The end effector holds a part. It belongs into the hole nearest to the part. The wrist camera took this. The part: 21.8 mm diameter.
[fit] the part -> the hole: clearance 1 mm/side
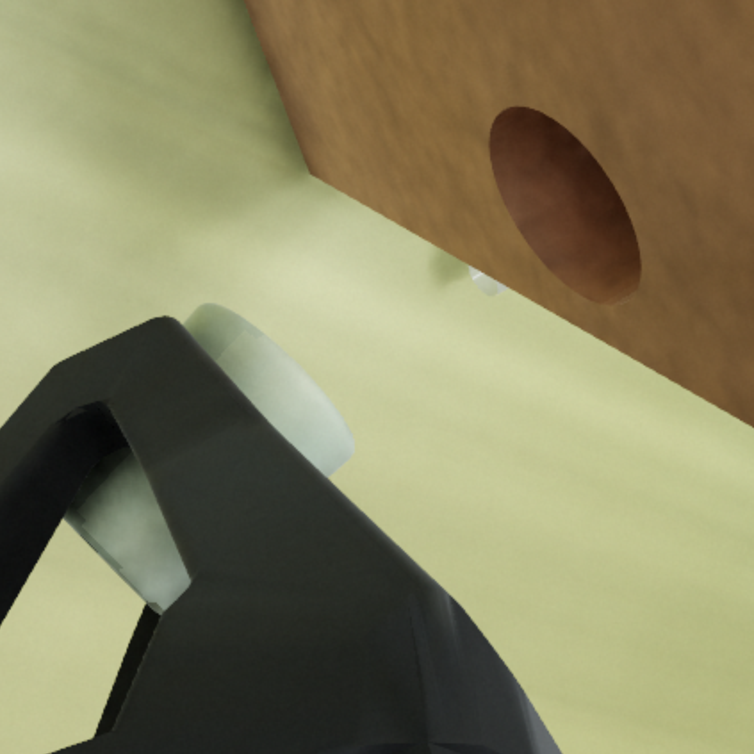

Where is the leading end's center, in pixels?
(279, 375)
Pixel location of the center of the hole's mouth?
(560, 207)
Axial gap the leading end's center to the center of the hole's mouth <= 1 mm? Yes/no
No
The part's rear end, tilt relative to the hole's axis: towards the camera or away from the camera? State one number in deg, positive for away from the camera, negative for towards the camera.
-0.6
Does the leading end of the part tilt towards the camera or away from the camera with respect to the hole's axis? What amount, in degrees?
0.6 degrees away
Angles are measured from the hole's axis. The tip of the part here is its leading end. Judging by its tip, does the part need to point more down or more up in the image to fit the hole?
down
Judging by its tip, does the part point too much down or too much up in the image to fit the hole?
up
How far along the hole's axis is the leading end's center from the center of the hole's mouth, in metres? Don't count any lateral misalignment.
0.035 m
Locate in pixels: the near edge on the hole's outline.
(609, 178)
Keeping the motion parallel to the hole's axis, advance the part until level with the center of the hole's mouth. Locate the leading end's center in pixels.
(557, 207)
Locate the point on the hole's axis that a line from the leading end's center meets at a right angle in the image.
(281, 376)
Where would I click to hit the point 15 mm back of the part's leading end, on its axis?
(176, 479)
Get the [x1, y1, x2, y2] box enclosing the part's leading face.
[203, 298, 359, 451]
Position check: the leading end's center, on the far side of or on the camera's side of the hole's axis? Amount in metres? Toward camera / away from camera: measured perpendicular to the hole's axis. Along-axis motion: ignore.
0.001 m to the far side
